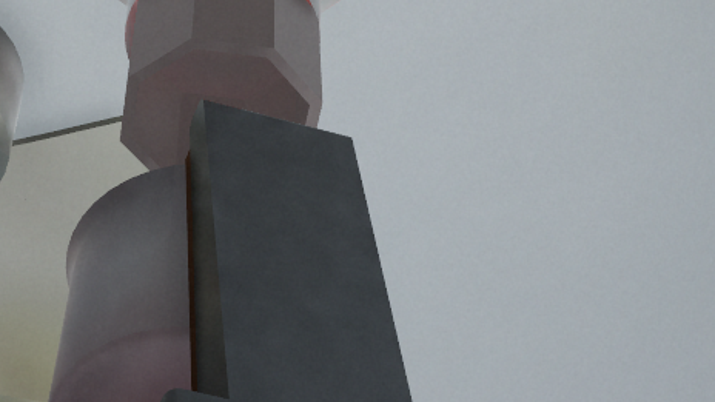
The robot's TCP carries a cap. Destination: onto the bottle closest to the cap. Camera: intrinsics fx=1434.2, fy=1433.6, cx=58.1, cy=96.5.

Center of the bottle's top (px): [218, 122]
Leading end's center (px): [214, 279]
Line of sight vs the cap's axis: 44°
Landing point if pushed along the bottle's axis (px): [221, 133]
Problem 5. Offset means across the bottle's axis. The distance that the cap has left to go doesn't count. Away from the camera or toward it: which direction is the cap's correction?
Toward the camera.
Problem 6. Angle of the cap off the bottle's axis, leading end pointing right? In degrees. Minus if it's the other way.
1
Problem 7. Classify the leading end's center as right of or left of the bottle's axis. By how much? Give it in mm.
0.4 mm right
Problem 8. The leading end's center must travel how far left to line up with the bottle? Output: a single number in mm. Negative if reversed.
0.4
